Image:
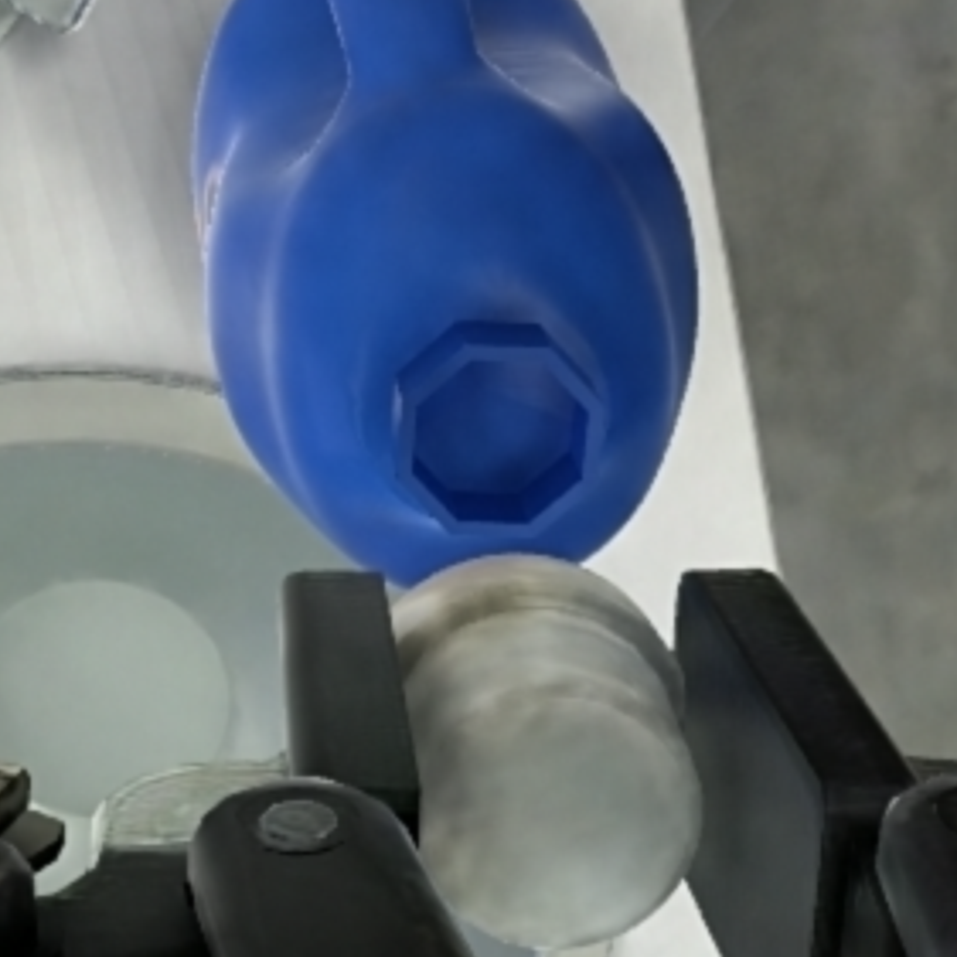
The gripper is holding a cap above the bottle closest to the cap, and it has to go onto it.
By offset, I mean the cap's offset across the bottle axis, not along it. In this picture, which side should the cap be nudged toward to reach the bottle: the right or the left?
It should be nudged toward the right.

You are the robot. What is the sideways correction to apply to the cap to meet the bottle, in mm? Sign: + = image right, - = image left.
+5.9 mm

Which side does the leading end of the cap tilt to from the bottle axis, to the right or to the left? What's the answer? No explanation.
left

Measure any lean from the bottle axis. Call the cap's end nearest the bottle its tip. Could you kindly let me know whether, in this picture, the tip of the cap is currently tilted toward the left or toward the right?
The tip is tilted toward the left.

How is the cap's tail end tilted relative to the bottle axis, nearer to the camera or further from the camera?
nearer

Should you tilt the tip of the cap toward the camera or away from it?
toward

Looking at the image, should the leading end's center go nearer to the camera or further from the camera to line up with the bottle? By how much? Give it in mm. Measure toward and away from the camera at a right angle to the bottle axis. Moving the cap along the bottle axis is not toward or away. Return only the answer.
5.4 mm nearer
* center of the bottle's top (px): x=500, y=443
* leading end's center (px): x=510, y=707
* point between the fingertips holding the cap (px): x=520, y=691
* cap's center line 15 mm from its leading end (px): x=539, y=775
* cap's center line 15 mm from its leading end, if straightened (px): x=536, y=801
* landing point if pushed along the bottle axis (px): x=455, y=515
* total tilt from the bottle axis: 8°
